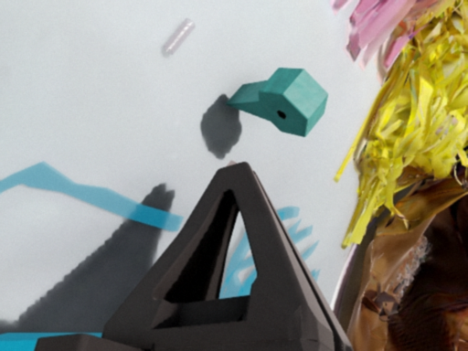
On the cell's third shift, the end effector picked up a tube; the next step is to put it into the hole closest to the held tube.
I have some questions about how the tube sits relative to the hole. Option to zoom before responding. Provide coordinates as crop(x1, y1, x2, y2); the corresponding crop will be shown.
crop(190, 70, 300, 180)
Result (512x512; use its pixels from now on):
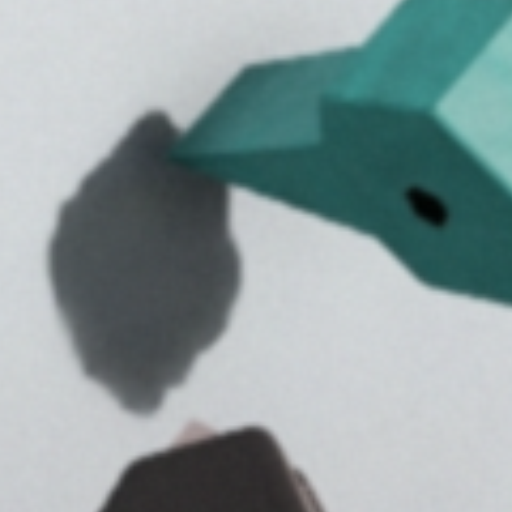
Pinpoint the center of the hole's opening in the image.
(428, 207)
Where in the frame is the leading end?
(206, 434)
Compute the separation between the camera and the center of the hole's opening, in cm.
17.1 cm
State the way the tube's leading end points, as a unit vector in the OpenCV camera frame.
[0.48, -0.82, 0.32]
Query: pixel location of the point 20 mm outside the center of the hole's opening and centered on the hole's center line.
(307, 352)
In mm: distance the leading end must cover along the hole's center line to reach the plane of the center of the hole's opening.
33.0 mm
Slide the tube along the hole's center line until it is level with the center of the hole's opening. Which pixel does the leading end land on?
(410, 190)
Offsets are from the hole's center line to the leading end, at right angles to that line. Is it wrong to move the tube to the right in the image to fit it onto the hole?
No
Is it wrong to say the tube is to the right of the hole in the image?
Yes
